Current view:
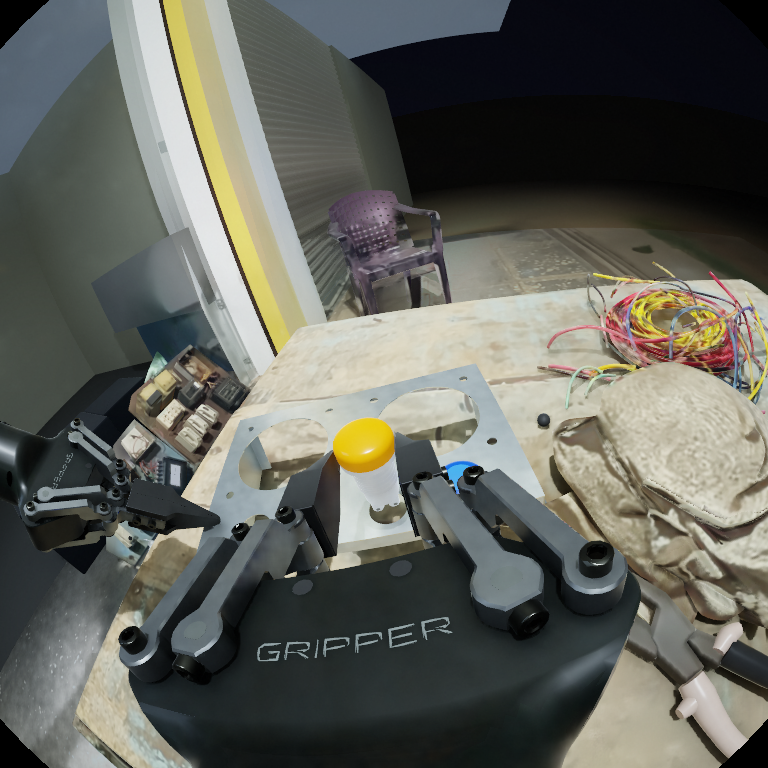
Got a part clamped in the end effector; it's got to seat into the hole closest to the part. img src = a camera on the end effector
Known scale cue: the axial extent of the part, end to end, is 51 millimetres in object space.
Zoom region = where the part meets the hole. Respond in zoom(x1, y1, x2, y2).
zoom(320, 430, 470, 580)
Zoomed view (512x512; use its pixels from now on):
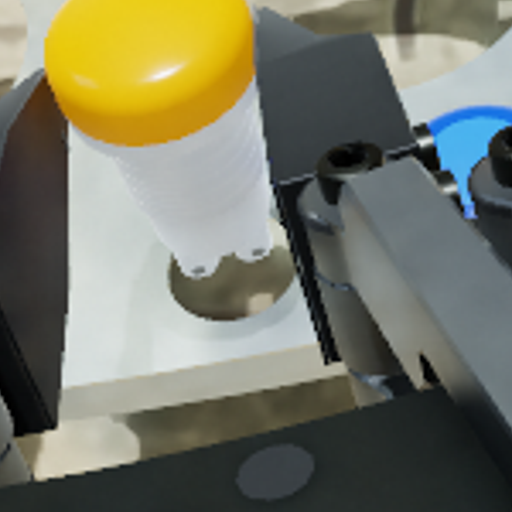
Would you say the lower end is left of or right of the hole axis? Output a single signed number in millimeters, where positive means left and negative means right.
0
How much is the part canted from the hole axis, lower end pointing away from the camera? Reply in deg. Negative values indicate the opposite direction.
1
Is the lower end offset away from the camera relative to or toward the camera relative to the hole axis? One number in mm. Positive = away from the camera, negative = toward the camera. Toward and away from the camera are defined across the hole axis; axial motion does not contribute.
-2
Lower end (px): [224, 243]
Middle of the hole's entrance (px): [232, 264]
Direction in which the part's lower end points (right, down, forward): [0.22, 0.79, 0.57]
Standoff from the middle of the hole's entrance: 8 mm
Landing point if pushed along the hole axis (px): [235, 272]
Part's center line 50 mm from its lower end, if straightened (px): [132, 12]
